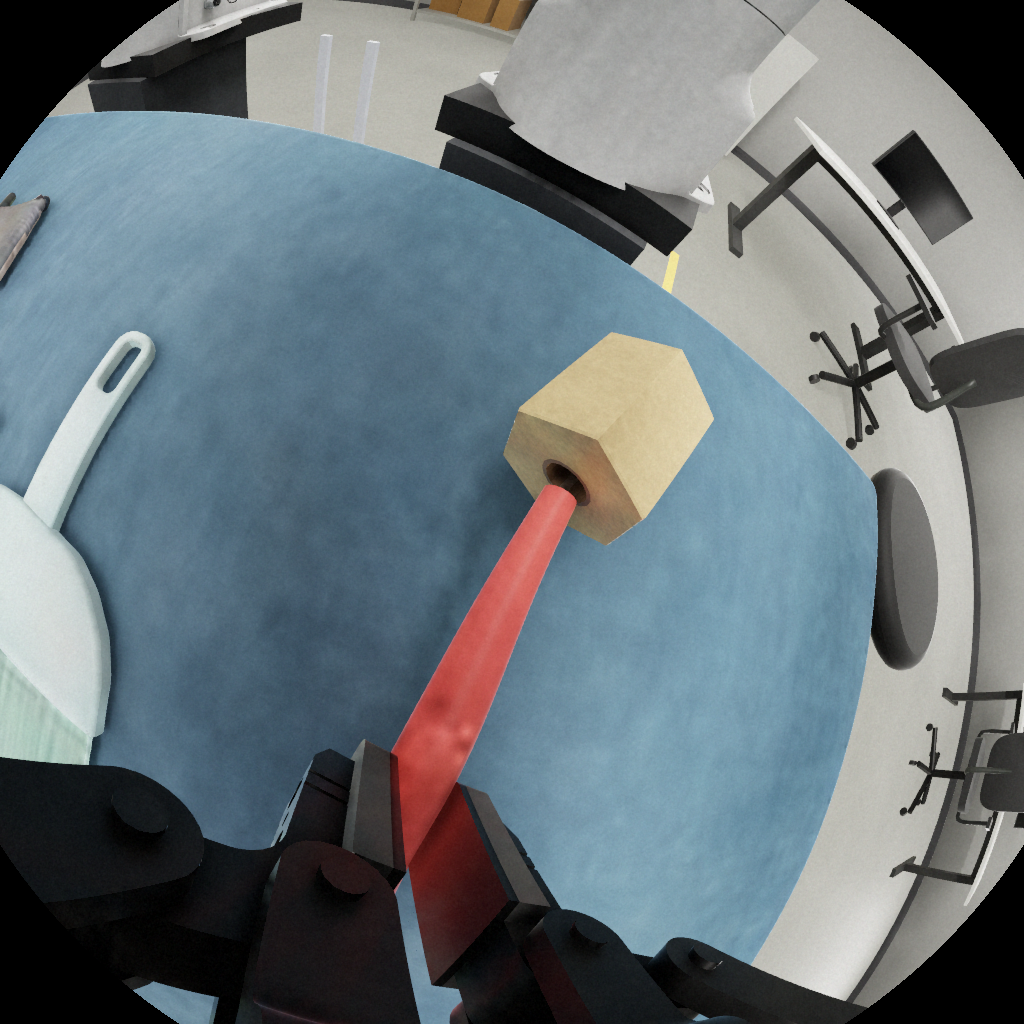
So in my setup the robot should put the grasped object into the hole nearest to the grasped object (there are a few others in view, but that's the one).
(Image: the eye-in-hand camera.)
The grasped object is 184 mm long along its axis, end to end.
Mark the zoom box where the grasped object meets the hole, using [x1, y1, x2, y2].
[330, 430, 590, 690]
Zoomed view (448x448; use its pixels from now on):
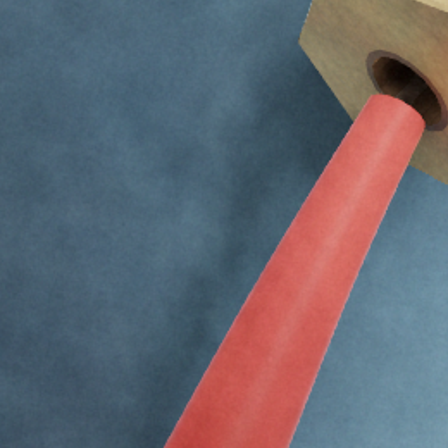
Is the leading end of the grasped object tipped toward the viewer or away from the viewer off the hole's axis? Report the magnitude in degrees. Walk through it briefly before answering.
If it were straight, the grasped object would be seen about 62° from end-on
It's seen about 65° from end-on
Its back end leans 65 - 62 = 3° away from the viewer, so its leading end points toward the viewer
Final answer: 3° toward
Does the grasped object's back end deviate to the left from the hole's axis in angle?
no
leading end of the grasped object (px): (396, 113)
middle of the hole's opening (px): (406, 91)
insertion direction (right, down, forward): [0.65, -0.66, 0.38]
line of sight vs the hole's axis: 60°
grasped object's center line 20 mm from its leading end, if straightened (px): (291, 226)
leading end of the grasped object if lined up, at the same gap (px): (391, 107)
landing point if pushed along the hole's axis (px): (411, 96)
